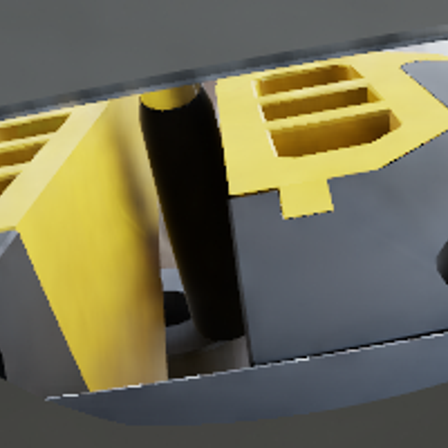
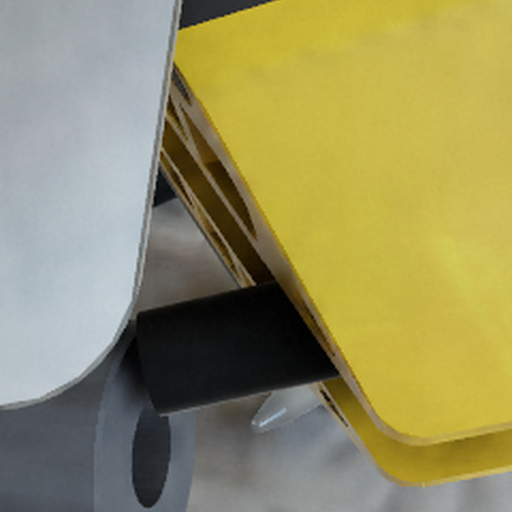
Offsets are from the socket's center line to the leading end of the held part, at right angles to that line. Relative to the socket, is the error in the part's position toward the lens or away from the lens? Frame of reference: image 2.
Toward the lens

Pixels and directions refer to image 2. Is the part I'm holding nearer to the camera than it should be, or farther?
It's nearer than it should be.

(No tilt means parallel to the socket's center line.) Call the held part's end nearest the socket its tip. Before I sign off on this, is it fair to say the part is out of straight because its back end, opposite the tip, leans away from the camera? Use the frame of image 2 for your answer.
Yes

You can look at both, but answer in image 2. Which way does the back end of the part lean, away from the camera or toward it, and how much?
Away from the camera, 11 degrees.

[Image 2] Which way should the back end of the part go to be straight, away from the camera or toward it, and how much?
Toward the camera, 11 degrees.

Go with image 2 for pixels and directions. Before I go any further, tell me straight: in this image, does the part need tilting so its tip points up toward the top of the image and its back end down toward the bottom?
Yes

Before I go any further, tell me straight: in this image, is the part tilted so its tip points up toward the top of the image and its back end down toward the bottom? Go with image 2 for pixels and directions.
No

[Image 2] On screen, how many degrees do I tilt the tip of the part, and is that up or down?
15°, up

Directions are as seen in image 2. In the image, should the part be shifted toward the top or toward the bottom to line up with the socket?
Toward the bottom

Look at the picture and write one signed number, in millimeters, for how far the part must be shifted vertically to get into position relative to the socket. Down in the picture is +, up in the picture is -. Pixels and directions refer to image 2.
+9 mm

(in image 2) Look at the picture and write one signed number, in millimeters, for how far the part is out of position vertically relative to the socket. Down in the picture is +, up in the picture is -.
-9 mm
